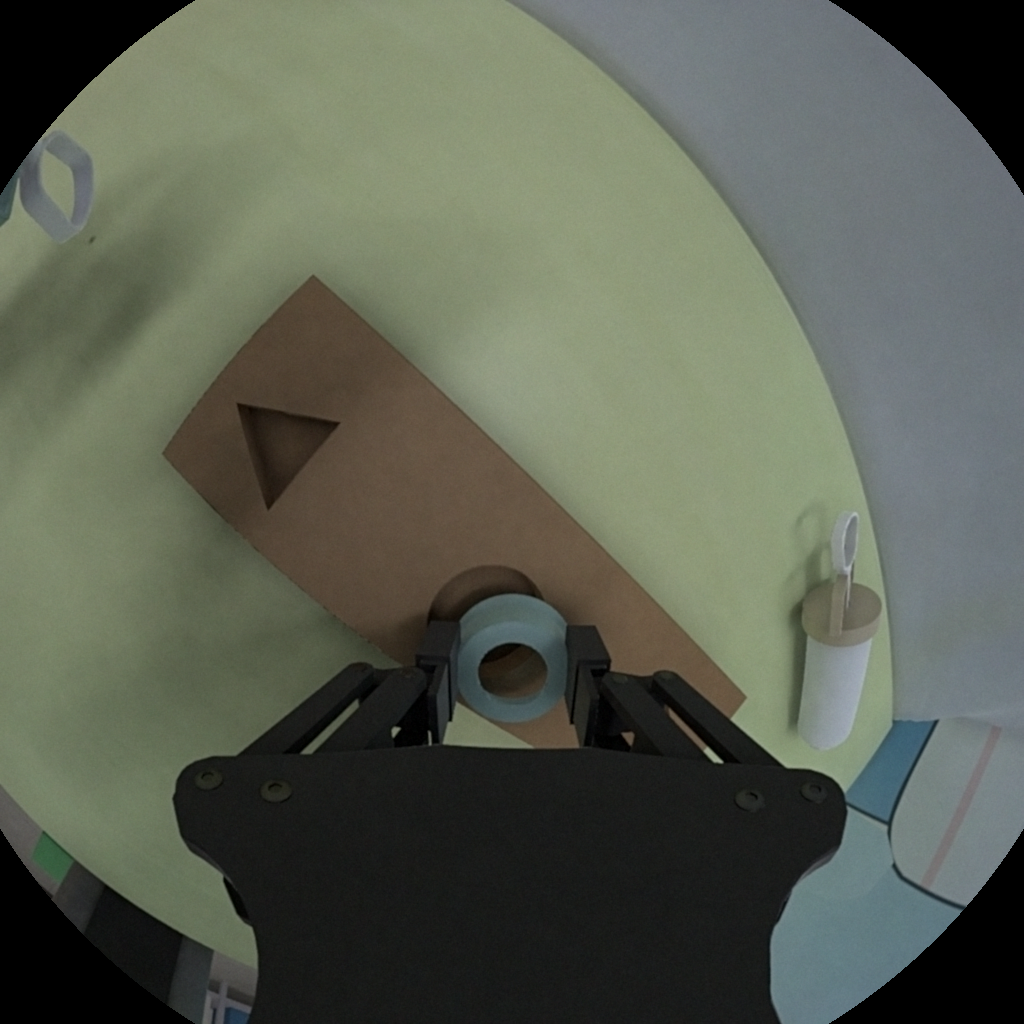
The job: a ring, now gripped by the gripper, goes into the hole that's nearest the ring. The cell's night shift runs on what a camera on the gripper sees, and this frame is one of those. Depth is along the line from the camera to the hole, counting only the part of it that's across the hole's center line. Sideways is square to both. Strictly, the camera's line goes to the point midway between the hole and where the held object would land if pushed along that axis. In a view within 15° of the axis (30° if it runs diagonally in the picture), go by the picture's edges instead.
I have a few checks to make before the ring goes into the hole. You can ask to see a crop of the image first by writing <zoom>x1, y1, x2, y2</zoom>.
<zoom>360, 490, 660, 790</zoom>
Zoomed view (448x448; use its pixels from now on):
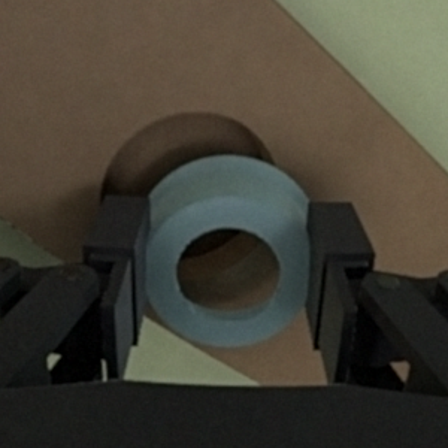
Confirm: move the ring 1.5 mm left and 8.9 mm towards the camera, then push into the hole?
No. Tilt the ring's rear end 11° right and 11° away from the camera, pivoting on its leading end. Then make that move, and push it straight in.
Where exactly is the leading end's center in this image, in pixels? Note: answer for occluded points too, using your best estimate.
(227, 243)
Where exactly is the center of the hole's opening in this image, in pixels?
(192, 200)
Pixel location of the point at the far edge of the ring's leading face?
(267, 313)
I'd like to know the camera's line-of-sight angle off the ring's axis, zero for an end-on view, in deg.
22
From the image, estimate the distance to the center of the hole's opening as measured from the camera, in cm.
12.4 cm
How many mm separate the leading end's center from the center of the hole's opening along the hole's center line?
6.4 mm
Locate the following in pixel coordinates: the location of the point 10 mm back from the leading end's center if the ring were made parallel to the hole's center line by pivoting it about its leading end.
(242, 266)
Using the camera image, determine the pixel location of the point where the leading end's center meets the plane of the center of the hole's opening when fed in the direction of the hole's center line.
(219, 229)
